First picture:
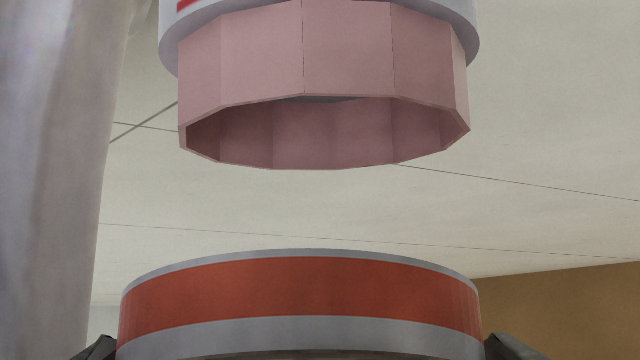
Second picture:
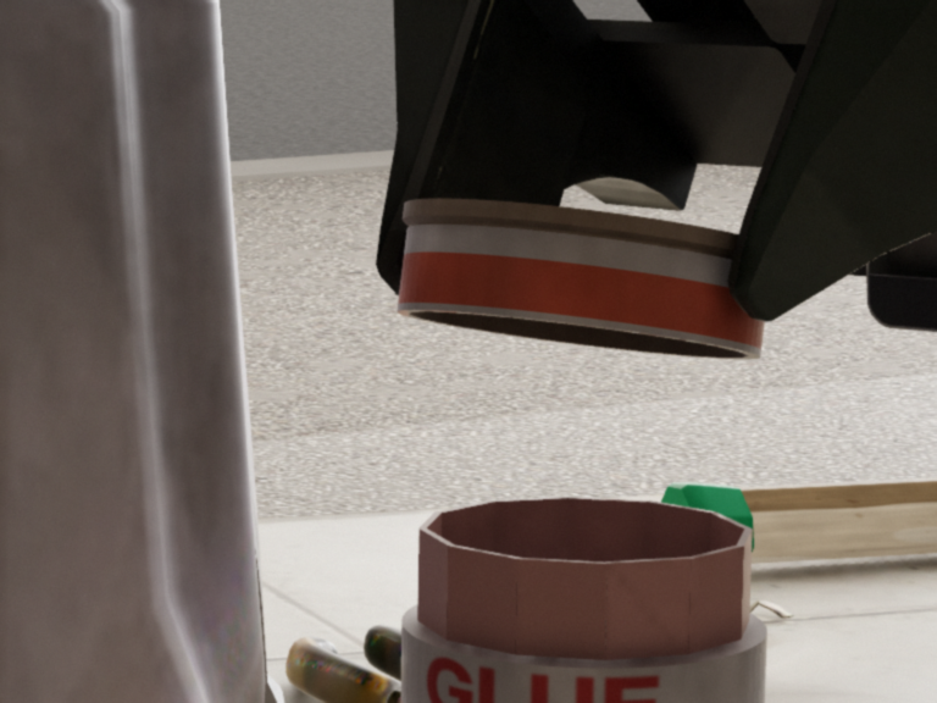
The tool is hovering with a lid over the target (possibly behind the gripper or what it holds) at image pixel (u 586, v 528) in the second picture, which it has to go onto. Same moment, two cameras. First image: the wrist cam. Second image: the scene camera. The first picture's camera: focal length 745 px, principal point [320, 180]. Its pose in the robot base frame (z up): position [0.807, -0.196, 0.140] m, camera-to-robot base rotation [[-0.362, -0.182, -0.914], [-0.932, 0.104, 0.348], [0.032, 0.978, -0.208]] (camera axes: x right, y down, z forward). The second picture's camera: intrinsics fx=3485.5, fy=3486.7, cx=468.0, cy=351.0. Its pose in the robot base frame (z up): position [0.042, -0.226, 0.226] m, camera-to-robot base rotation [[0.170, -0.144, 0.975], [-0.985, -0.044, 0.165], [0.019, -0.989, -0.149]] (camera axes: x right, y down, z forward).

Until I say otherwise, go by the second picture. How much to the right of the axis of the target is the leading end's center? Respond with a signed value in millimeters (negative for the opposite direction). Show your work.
Leading end at [578, 335], target at [586, 528]
Gap along the axis ≈ 34.8 mm
Pushed straight on, it lands at [573, 520]
Its miss has a component of 12.8 px to the left
Scale that way ≈ 5.42 px/mm
Offset = 12.8 / 5.42 = 2.4 mm
Answer: -2.4

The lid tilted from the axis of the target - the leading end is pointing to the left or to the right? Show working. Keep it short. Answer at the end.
Leading end at [578, 335]
20 mm back along its center line: [591, 227]
If it were straight, that would be at [580, 227]
The difference has a component of 11.0 px to the right
At about 5.45 px/mm, that's 11.0 / 5.45 = 2.0 mm
Its back end leans asin(2.0 / 20) = 6° that way, so its leading end points to the left
Answer: left

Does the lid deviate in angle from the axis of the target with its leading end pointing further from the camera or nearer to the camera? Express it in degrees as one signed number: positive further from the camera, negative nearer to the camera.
-11

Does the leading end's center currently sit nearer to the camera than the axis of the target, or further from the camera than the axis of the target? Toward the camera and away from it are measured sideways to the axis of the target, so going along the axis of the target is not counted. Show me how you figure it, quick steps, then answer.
The second picture: leading end at [578, 335], target at [586, 528]
The first picture: leading end at [301, 306], target at [322, 139]
Let g be the gap along the axis, d the offset away from the second picture's camera, and s the offset to the right in the second picture
s ≈ -2.4 mm
In the second picture it looks 35.4 mm out along the axis: 0.98 g + 0.2 d = 35.4
In the first picture it looks -5.2 mm across the axis (right is positive): -0.47 d + 0.88 s = -5.2
Solving: g = 34.8 mm, d = 6.6 mm
Answer: further
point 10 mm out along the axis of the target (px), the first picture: [324, 185]
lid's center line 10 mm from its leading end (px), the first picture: [302, 358]
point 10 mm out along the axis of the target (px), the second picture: [587, 474]
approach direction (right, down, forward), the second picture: [-0.02, 0.99, 0.15]
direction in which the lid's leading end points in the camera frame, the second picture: [-0.13, 0.99, -0.05]
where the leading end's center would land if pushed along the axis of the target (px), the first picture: [296, 134]
